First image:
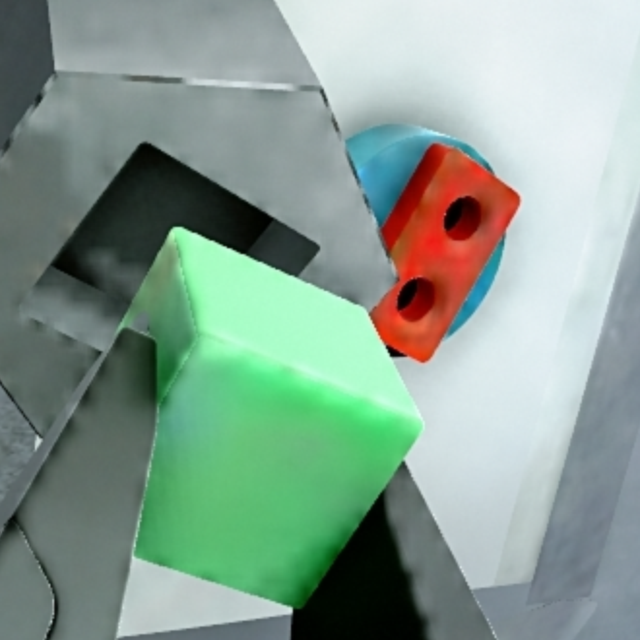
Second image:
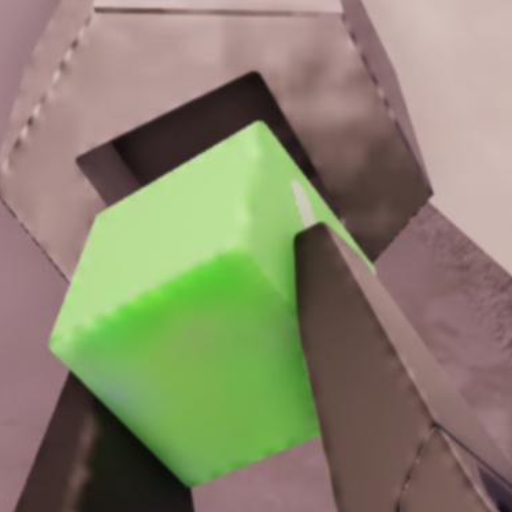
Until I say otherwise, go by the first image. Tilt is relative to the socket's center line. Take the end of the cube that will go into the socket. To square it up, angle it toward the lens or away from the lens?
Toward the lens

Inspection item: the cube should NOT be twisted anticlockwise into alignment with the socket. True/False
True

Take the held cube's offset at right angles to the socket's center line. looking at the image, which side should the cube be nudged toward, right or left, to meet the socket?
left

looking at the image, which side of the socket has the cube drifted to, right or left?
right

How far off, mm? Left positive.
-3.9 mm

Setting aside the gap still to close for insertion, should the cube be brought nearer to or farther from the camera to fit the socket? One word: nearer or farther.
nearer

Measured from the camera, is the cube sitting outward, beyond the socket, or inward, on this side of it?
Outward
